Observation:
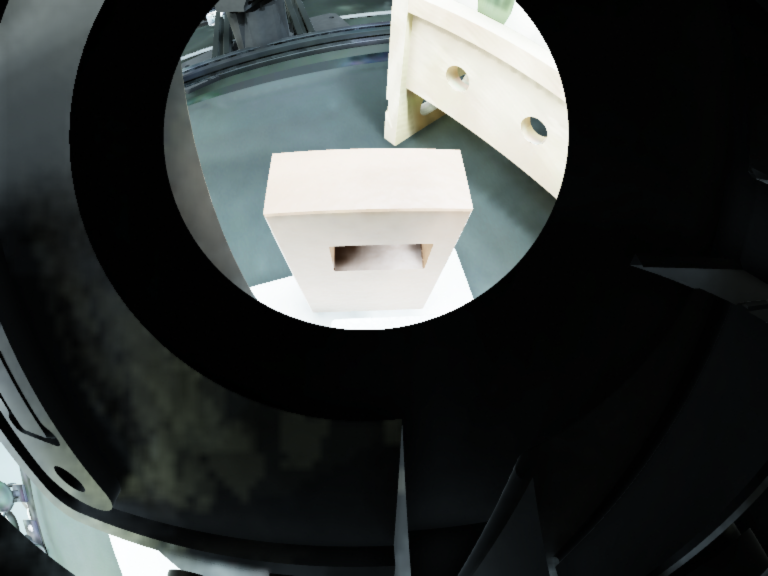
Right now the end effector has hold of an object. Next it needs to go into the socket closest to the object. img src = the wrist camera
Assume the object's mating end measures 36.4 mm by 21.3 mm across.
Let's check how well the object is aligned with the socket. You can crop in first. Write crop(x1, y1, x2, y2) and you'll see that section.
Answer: crop(280, 190, 460, 370)
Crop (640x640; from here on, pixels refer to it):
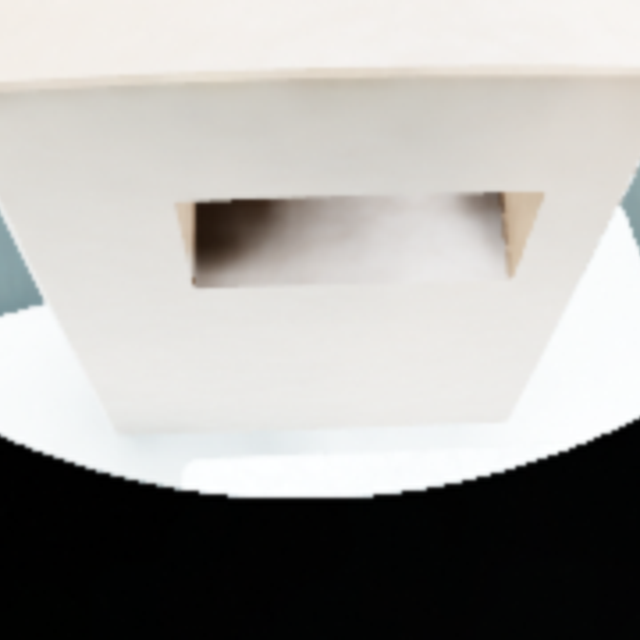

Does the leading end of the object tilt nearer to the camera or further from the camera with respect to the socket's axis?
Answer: Further

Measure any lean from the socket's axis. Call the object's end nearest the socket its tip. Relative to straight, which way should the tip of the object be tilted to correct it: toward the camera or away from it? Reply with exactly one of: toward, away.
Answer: toward

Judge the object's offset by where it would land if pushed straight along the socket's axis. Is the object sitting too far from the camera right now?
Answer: No

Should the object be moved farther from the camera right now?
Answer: Yes

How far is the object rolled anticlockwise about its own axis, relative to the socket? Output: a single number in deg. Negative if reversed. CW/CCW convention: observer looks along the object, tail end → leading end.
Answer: 1

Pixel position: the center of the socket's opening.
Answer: (357, 243)

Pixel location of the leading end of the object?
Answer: (375, 491)

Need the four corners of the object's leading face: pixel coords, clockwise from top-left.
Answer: (181, 457), (570, 438), (539, 517), (206, 535)

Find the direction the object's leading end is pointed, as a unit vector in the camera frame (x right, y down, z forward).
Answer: [-0.06, -0.88, 0.47]

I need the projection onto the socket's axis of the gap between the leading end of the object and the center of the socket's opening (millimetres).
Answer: 28.8

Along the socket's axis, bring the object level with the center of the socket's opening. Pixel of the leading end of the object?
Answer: (360, 229)
